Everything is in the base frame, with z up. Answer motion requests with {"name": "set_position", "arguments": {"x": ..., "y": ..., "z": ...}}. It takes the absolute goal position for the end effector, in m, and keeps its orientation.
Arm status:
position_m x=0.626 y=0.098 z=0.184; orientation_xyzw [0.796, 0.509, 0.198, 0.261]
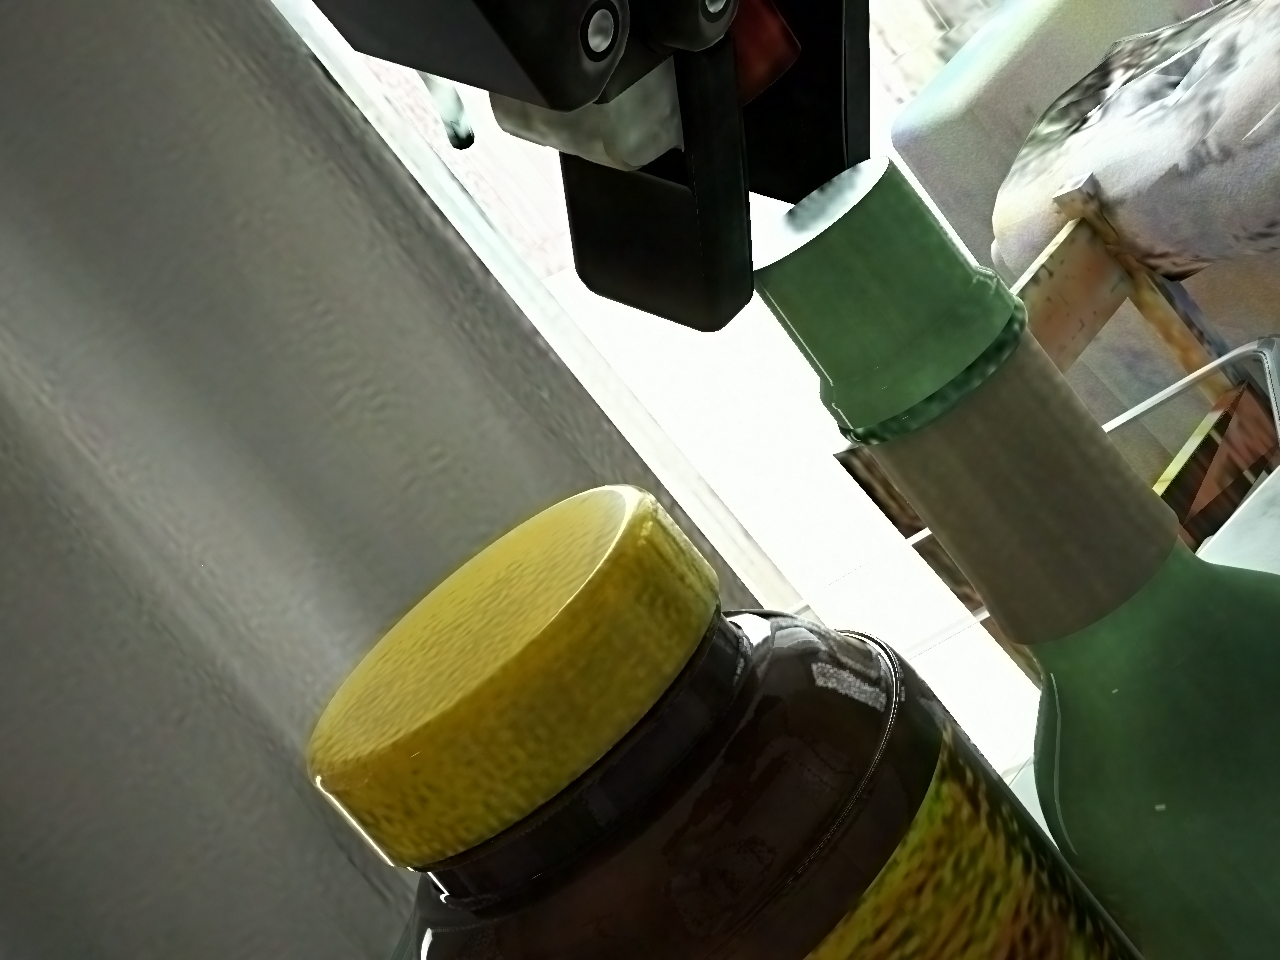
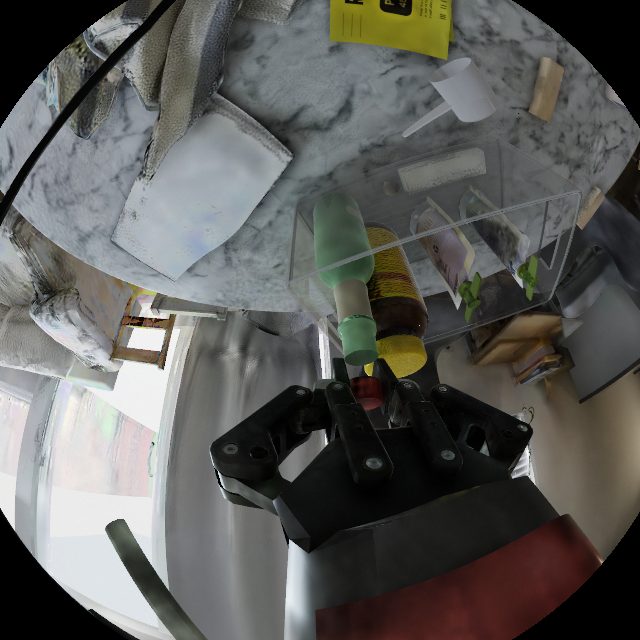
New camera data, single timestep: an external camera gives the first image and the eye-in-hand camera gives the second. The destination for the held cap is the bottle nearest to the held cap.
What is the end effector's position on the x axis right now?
0.626
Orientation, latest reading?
[0.796, 0.509, 0.198, 0.261]
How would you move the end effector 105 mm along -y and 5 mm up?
{"name": "set_position", "arguments": {"x": 0.626, "y": -0.007, "z": 0.189}}
